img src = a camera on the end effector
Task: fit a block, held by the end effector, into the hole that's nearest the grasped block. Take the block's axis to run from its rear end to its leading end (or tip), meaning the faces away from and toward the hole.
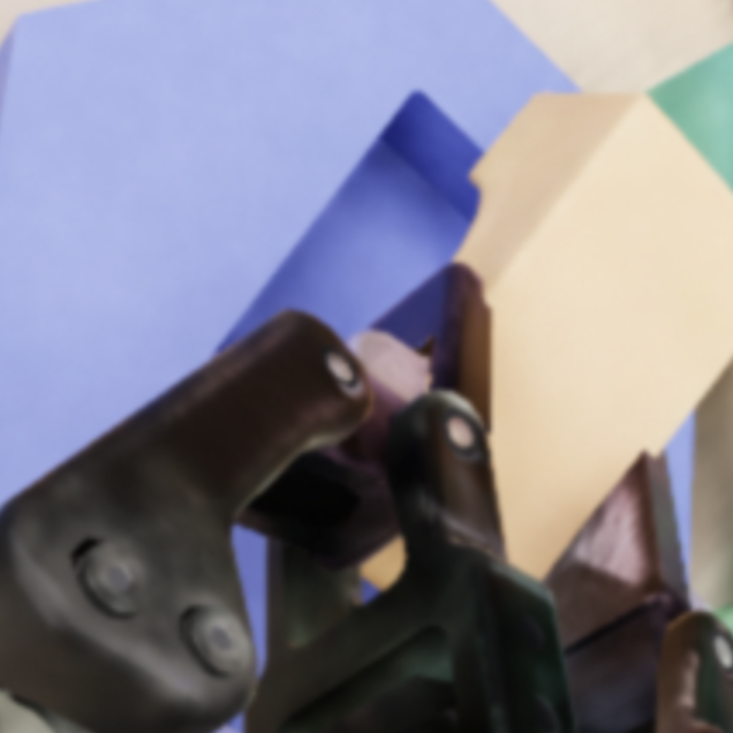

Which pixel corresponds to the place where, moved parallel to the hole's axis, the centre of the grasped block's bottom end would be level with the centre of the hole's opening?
(430, 353)
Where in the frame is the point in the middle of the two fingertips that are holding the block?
(515, 387)
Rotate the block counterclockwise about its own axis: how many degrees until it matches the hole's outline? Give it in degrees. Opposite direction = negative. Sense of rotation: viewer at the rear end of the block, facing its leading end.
-2
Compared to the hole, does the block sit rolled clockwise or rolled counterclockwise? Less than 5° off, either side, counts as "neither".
neither
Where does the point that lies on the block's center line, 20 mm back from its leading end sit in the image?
(518, 359)
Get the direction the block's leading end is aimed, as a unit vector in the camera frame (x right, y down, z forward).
[-0.40, -0.14, 0.91]
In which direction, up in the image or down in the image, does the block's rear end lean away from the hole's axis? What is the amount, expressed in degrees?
16° down
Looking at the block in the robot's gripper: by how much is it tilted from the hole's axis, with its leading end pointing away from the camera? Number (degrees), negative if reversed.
14
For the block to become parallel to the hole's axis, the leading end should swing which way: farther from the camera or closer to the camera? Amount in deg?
14° closer
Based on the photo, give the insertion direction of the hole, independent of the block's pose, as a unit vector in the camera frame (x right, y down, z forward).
[-0.51, 0.19, 0.84]
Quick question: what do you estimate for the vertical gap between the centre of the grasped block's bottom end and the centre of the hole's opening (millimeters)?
14
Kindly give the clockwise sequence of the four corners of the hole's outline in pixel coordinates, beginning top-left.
(416, 86), (582, 243), (349, 604), (142, 440)
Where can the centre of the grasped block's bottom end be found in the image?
(470, 338)
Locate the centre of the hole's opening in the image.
(385, 331)
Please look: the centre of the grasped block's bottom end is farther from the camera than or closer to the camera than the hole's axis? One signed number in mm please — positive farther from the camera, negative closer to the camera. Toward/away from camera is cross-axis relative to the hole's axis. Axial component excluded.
7
